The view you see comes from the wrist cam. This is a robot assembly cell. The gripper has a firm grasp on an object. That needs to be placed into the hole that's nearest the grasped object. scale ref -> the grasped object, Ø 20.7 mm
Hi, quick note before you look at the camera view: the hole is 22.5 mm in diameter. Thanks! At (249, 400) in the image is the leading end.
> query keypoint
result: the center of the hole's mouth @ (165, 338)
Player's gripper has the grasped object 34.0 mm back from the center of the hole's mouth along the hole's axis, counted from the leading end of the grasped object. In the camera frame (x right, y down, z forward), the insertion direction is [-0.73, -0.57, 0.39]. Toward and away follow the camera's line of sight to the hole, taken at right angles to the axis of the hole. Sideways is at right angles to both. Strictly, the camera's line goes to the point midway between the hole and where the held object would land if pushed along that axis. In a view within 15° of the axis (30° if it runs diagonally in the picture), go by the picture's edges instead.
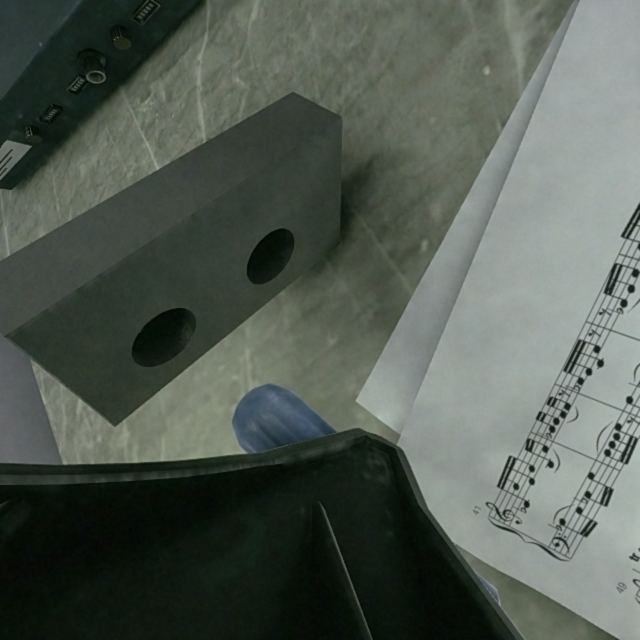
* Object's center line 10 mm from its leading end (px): (272, 423)
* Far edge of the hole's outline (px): (180, 352)
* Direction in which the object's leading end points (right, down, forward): [-0.73, -0.57, 0.38]
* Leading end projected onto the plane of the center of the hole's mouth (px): (178, 332)

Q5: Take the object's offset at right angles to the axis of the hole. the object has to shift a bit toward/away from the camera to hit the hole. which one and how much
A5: toward, 2.3 mm

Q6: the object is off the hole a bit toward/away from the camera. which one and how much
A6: away, 2.3 mm

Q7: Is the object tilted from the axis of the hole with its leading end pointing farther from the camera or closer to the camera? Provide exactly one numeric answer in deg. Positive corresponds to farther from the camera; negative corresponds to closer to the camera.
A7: -0.6
